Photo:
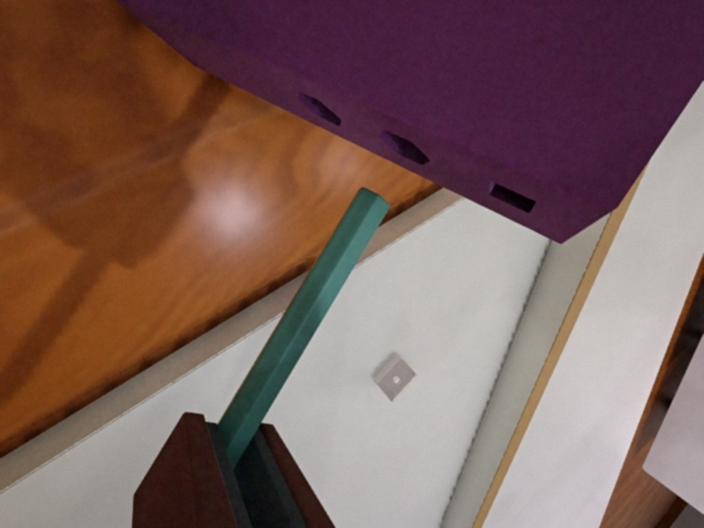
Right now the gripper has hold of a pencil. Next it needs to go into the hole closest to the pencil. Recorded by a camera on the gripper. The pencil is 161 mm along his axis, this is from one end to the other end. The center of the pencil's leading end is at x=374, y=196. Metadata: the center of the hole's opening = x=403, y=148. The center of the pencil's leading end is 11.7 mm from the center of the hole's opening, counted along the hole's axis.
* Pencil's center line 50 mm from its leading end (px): x=260, y=387
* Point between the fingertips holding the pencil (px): x=212, y=468
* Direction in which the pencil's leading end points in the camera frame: [0.51, -0.86, 0.03]
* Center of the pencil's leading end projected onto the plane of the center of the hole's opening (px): x=401, y=151

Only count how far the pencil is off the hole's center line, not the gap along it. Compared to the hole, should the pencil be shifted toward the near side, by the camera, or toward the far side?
Toward the near side, 3 mm.

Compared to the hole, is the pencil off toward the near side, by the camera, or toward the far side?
Toward the far side, 3 mm.

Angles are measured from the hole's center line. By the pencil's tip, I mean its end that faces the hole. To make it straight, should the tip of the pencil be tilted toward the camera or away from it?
The tip should be tilted 8° toward the camera.

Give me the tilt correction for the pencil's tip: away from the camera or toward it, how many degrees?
Toward the camera, 8°
